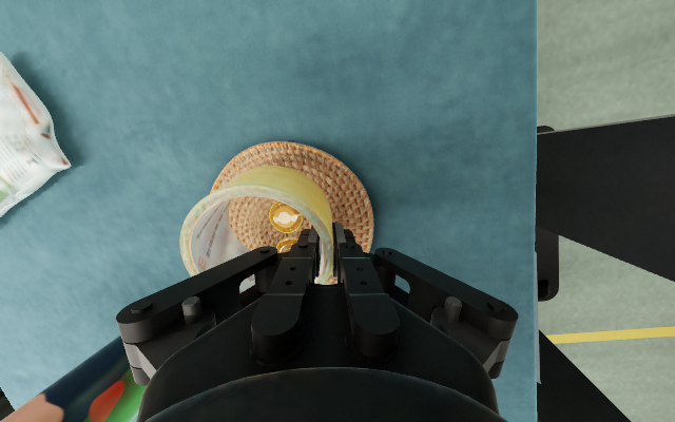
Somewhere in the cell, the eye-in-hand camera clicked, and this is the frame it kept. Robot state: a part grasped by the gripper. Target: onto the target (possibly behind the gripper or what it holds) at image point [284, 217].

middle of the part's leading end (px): (277, 220)
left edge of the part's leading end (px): (221, 222)
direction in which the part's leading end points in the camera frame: [-0.05, -0.39, 0.92]
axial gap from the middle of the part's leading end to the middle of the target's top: 11 mm
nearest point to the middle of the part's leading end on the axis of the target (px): (279, 221)
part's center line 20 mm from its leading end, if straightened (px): (266, 227)
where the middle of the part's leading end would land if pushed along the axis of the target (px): (282, 216)

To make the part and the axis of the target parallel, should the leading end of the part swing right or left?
right

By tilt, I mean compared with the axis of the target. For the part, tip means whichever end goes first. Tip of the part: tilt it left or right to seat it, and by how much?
Right by 10.1°

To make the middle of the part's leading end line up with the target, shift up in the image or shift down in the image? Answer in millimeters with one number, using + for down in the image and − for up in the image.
1

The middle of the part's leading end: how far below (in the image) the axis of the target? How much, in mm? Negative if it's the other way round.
-1

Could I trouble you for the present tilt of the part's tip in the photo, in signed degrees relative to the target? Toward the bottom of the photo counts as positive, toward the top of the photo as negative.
-9.0°
